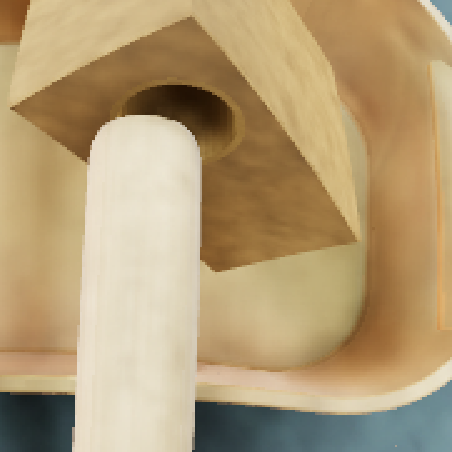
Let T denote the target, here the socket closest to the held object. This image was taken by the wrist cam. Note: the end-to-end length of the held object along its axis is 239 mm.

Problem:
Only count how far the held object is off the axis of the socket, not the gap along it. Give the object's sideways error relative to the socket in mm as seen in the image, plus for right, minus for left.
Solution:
-4 mm

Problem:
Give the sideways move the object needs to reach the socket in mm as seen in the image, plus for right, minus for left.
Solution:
+4 mm

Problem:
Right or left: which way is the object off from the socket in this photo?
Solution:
It's off to the left.

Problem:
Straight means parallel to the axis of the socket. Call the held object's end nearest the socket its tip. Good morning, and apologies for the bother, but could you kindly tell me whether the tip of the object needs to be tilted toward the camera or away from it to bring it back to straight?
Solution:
Away
